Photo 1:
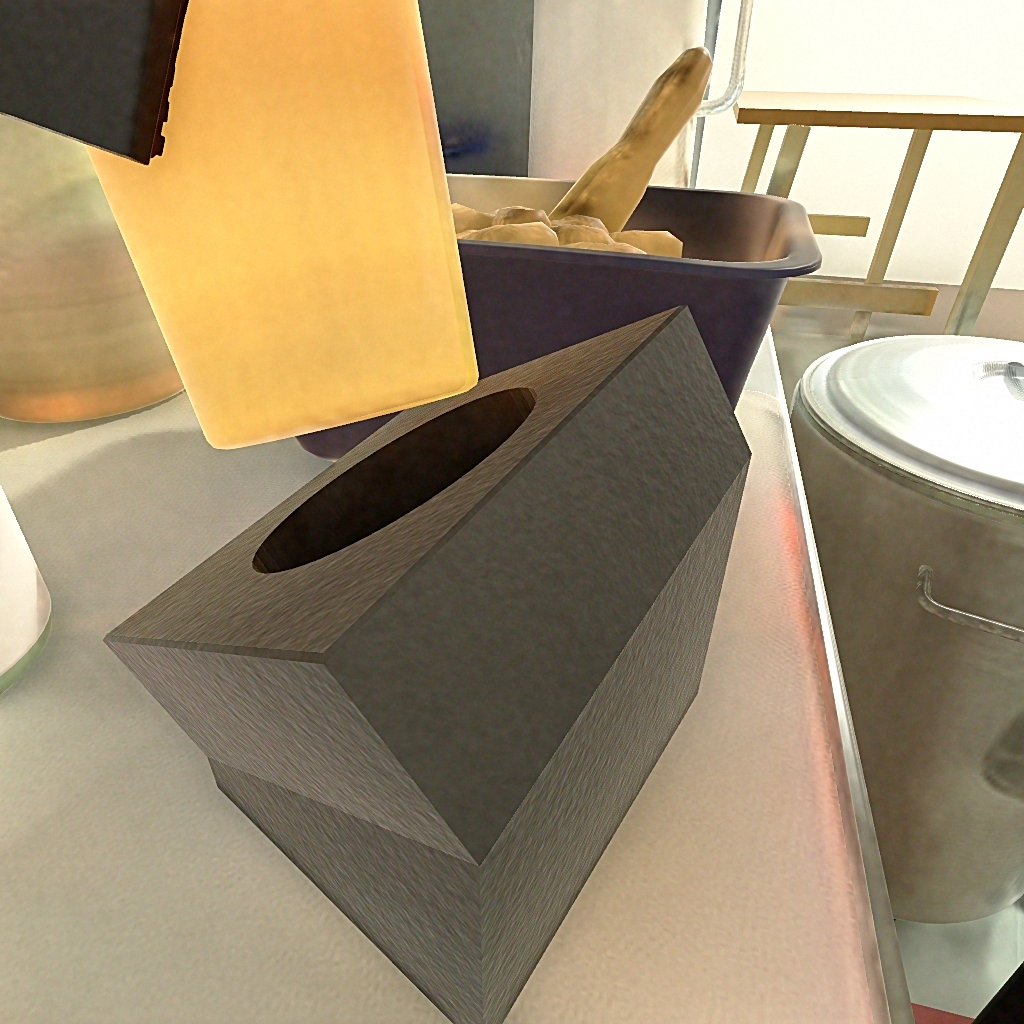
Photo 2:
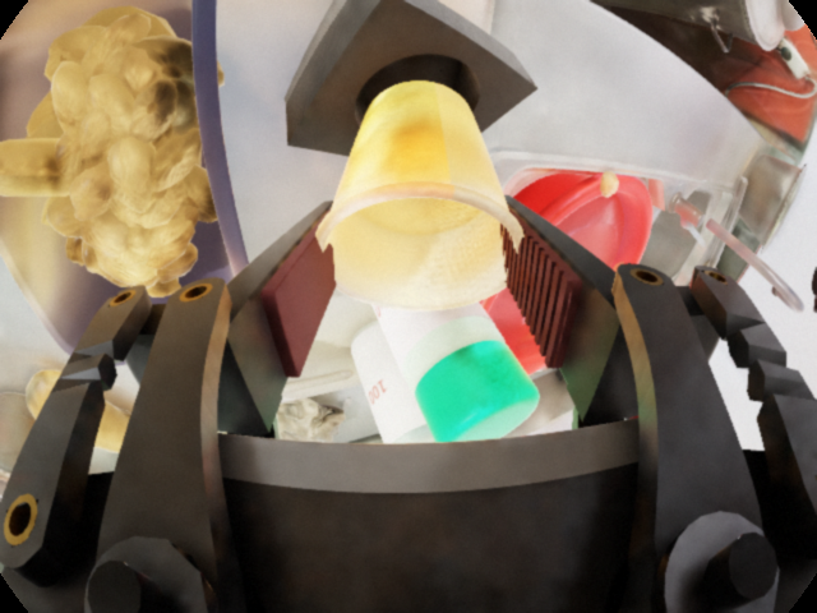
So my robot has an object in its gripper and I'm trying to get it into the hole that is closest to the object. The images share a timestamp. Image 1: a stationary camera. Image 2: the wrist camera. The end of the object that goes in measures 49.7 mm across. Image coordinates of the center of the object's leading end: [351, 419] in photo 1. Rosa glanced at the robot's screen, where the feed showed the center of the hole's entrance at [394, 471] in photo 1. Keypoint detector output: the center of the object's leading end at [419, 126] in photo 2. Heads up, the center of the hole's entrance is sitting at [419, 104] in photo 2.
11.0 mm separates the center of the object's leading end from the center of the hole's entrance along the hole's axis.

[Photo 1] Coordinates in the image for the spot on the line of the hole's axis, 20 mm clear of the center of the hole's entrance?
[328, 369]

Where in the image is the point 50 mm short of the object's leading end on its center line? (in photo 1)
[265, 113]

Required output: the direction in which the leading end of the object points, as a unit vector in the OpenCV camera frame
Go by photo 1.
[0.24, 0.96, 0.15]

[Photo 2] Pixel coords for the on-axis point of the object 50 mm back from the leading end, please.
[419, 211]

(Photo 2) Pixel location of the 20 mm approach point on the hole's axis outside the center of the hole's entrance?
[431, 136]

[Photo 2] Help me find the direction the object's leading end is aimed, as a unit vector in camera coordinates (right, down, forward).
[0.02, -0.90, 0.44]

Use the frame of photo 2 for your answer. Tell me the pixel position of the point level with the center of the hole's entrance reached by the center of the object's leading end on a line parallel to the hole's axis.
[413, 109]

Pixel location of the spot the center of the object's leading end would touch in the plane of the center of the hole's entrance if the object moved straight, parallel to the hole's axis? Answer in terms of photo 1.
[385, 472]

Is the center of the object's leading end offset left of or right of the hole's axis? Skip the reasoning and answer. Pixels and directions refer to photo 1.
Left

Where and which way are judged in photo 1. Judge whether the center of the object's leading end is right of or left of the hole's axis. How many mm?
Left, 1.3 mm

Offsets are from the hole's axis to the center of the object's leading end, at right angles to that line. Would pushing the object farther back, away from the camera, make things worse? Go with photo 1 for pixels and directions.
Yes

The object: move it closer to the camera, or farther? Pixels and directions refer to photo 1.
Closer

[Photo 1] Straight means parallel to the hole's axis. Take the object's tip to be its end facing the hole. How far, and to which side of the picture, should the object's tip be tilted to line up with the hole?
17.5° to the right

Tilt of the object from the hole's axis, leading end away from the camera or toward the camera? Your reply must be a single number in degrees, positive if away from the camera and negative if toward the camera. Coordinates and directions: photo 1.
-8.6
